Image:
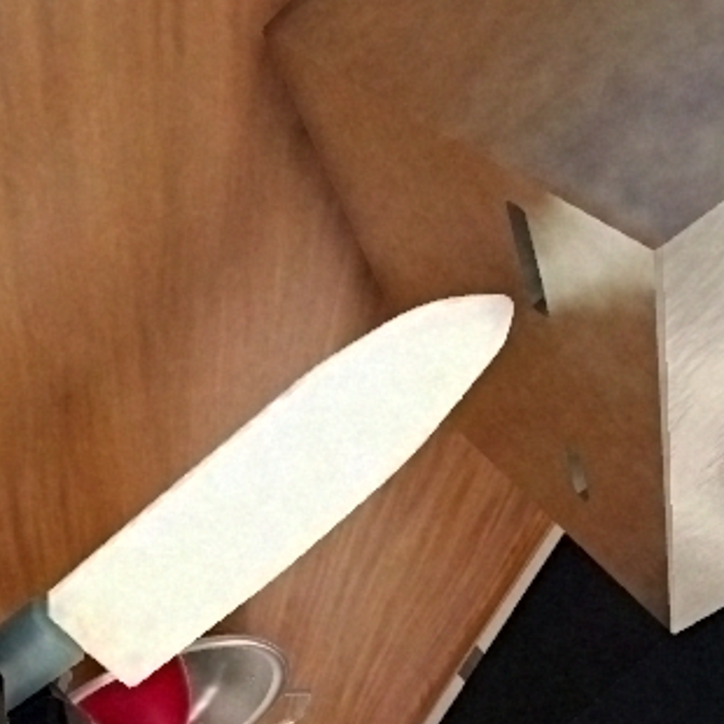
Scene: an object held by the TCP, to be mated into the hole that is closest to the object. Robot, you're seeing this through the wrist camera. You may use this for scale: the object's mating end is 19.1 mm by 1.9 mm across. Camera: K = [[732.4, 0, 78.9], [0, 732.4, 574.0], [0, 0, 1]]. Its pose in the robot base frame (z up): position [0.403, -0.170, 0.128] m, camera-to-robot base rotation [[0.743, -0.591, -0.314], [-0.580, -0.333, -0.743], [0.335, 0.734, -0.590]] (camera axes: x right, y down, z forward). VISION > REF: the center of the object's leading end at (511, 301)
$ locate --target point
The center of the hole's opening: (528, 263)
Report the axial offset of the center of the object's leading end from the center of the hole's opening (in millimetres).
2
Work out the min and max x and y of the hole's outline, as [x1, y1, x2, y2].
[507, 200, 548, 317]
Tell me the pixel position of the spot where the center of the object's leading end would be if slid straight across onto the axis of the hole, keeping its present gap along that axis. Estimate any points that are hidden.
(515, 273)
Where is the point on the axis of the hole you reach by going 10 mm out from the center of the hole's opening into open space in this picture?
(459, 317)
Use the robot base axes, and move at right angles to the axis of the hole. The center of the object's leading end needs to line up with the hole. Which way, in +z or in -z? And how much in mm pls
3 mm +z
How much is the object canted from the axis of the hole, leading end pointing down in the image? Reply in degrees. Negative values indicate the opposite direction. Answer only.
0
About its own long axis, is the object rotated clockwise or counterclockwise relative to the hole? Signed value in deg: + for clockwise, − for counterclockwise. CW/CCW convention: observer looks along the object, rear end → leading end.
-21
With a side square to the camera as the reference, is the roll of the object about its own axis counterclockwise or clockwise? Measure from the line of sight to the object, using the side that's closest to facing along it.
clockwise
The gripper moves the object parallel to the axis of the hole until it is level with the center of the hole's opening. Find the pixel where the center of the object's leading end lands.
(523, 292)
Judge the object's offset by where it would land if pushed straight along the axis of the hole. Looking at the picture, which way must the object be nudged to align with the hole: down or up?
Up
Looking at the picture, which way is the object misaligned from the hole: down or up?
Down
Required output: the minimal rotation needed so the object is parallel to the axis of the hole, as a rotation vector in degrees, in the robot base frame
[0, 0, 0]
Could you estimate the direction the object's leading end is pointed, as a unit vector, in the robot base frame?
[1.00, -0.01, 0.00]
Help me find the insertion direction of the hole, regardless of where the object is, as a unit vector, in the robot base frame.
[1.00, 0.00, 0.00]
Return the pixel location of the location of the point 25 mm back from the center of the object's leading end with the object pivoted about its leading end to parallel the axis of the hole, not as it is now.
(359, 418)
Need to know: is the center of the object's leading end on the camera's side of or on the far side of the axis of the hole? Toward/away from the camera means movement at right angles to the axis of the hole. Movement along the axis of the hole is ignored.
far side
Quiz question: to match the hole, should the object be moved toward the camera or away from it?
Toward it
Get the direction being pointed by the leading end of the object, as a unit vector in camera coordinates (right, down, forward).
[0.75, -0.59, -0.31]
